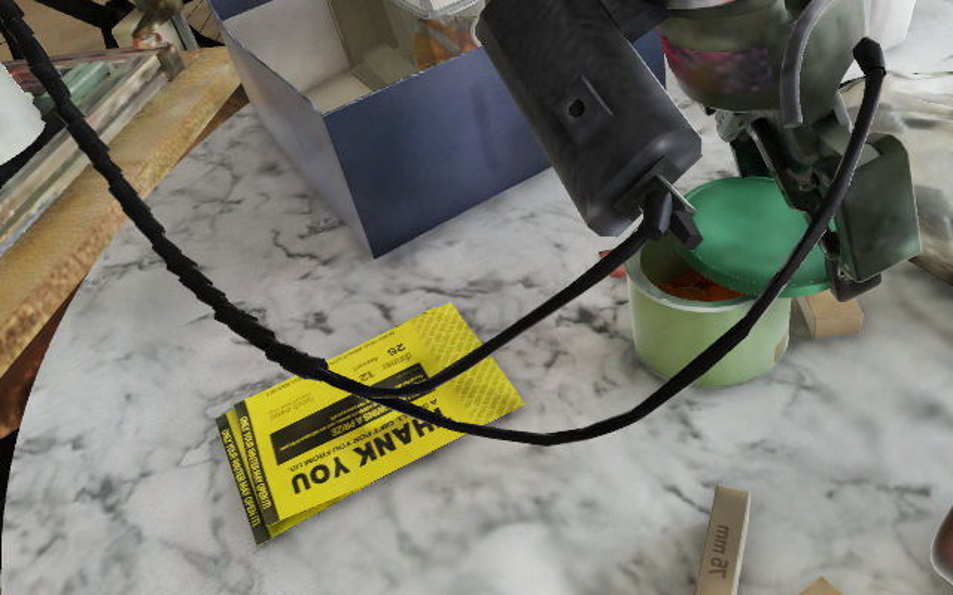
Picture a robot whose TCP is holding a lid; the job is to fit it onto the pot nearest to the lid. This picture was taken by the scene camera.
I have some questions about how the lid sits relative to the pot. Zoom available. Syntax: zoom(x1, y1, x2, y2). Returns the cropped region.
zoom(403, 0, 953, 550)
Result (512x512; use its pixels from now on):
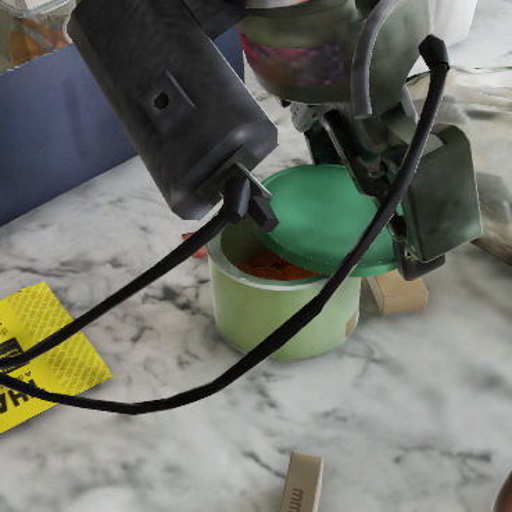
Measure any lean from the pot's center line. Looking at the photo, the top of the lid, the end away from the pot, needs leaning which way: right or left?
left
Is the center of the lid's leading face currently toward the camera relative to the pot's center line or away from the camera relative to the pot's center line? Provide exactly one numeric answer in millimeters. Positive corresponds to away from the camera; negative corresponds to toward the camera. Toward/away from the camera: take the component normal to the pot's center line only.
-1
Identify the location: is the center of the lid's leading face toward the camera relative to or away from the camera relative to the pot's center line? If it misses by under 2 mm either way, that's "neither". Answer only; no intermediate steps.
neither
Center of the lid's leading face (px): (333, 220)
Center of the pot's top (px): (283, 233)
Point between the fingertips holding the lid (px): (378, 230)
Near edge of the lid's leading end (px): (334, 276)
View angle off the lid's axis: 53°
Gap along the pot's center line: 9 mm
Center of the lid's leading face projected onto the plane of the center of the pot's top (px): (332, 233)
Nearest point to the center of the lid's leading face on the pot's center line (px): (283, 220)
